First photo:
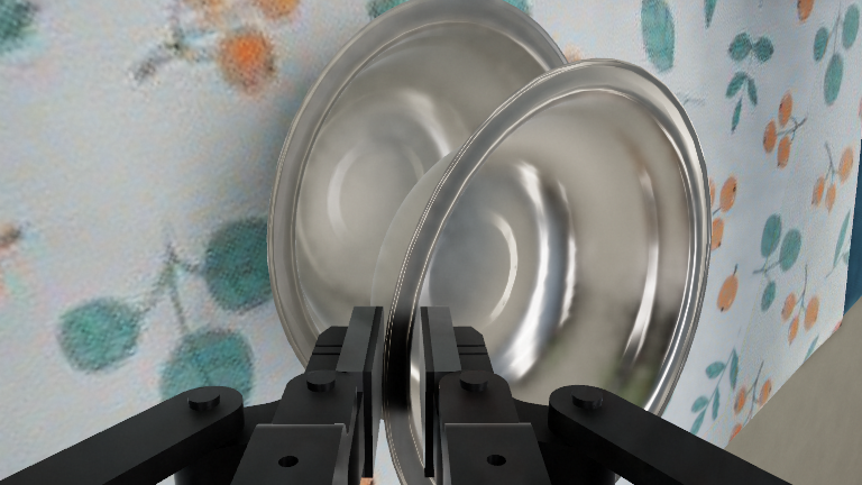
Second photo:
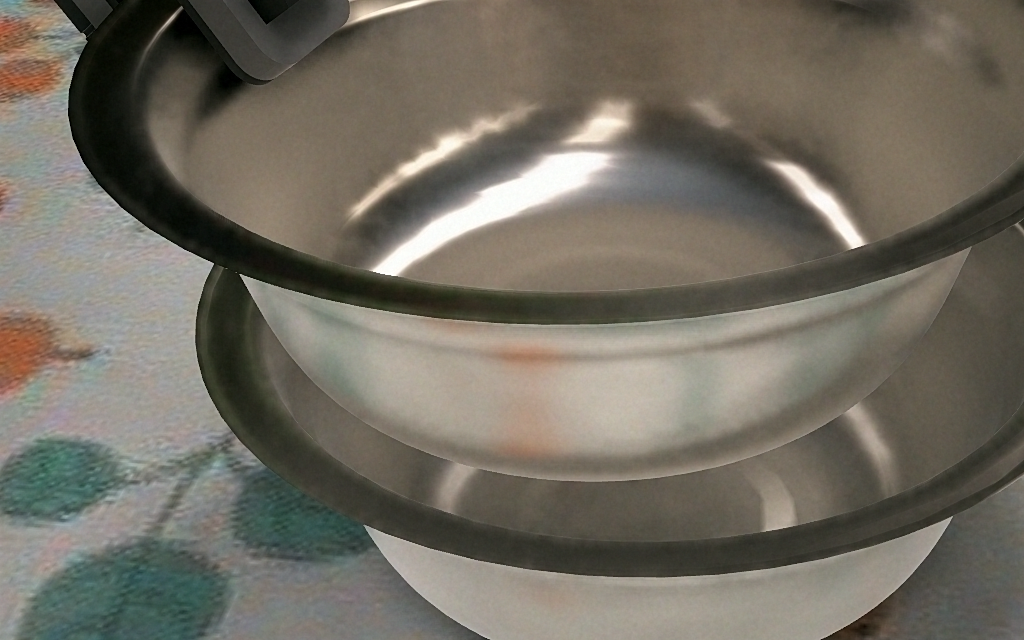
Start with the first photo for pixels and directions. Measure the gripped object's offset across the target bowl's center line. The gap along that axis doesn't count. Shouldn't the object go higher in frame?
Yes

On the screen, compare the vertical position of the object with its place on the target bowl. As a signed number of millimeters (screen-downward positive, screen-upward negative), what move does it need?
-16.5 mm

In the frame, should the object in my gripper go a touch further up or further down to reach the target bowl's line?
up

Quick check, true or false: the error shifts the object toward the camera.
False

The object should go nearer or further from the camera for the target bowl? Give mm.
Nearer, 7.3 mm.

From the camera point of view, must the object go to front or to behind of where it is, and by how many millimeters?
To front, 7.3 mm
